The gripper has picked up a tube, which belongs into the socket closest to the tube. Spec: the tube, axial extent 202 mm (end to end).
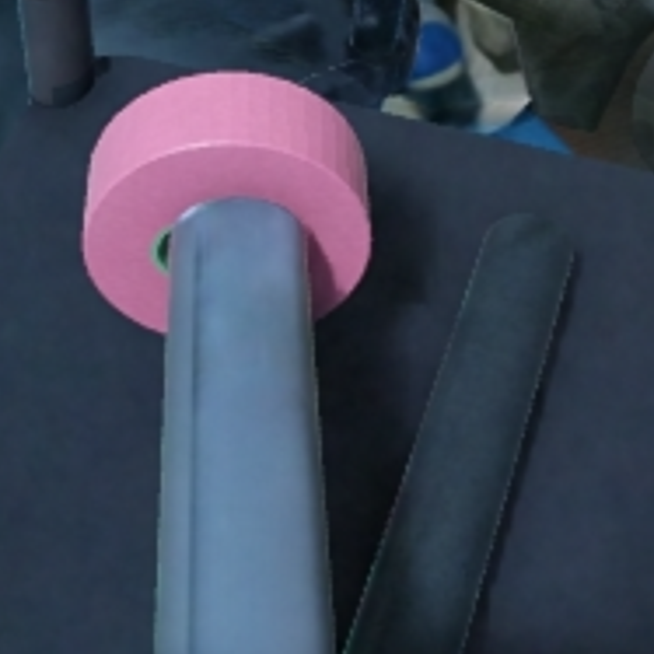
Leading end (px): (237, 236)
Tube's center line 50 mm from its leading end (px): (239, 373)
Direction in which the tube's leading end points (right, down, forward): [0.07, -0.72, 0.69]
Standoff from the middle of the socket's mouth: 5 mm
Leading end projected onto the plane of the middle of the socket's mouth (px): (237, 223)
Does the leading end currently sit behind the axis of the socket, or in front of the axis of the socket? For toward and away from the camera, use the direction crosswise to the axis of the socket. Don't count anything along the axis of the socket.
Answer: In front
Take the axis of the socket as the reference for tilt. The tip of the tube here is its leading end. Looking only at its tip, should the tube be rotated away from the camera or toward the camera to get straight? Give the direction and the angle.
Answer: Toward the camera, 9°
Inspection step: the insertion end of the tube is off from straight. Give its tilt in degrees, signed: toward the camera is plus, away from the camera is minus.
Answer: -9°
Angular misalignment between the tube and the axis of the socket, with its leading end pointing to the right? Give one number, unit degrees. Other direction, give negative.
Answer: -1
